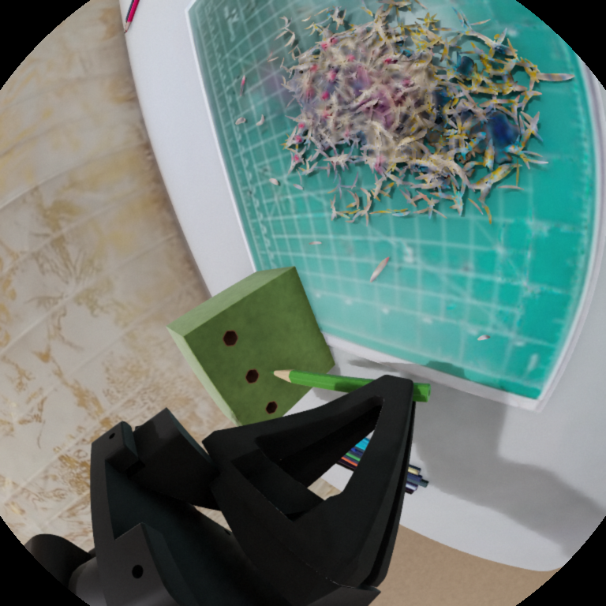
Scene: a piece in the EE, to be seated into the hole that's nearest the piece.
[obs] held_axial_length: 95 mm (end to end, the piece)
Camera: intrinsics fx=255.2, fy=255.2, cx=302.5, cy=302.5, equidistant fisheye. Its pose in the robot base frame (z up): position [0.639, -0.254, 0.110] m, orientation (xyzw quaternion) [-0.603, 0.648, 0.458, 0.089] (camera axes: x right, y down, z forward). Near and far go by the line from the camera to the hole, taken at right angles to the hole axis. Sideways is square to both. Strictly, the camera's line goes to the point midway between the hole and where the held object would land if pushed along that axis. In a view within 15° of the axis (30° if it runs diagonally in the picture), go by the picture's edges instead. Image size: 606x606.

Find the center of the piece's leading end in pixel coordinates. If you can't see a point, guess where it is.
[269, 371]
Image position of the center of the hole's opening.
[252, 376]
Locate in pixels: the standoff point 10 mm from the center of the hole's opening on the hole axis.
[260, 380]
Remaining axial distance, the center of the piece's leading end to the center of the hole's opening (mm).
8.1 mm
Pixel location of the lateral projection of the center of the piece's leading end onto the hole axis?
[258, 379]
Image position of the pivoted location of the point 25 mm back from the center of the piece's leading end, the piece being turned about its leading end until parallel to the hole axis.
[295, 382]
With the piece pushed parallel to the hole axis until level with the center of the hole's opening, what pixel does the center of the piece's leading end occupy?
[262, 368]
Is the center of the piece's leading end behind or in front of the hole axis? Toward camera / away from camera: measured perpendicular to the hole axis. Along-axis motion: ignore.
behind
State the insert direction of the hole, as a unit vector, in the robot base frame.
[-0.14, 0.99, 0.00]
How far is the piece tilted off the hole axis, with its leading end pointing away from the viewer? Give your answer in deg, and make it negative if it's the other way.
-4
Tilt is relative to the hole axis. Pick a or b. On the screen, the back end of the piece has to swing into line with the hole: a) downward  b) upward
a
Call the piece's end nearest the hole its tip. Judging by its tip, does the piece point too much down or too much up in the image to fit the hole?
down
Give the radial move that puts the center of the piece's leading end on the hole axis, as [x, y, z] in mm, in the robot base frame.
[0.5, 0.1, 8.8]
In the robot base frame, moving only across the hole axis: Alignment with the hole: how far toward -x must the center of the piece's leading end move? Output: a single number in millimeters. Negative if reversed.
-0.5
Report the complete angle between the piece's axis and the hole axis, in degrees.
9°
